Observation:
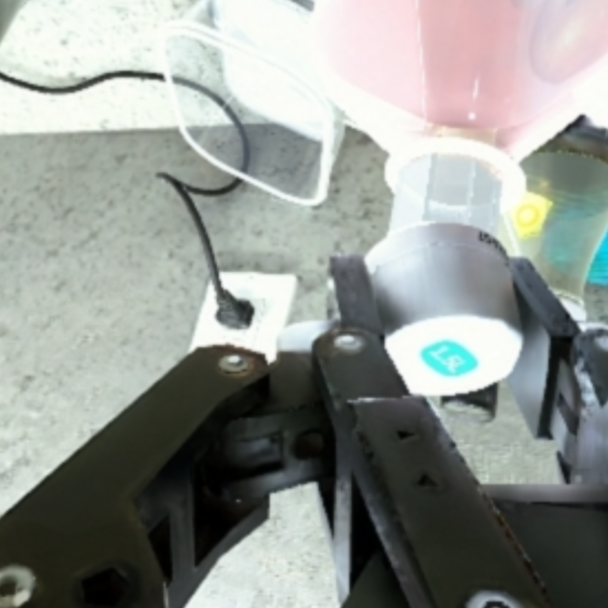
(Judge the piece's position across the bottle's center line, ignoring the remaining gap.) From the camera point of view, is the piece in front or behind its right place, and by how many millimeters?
In front, 8 mm
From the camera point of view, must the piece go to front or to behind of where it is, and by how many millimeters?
To behind, 8 mm
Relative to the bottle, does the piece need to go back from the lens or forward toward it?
Back from the lens, 8 mm.
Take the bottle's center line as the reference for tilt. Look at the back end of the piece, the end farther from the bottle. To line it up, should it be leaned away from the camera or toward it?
Away
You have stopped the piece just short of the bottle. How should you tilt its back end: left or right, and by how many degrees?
Left, 14°
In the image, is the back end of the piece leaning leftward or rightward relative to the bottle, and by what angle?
Rightward, 14°
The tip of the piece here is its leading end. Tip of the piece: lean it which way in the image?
Right
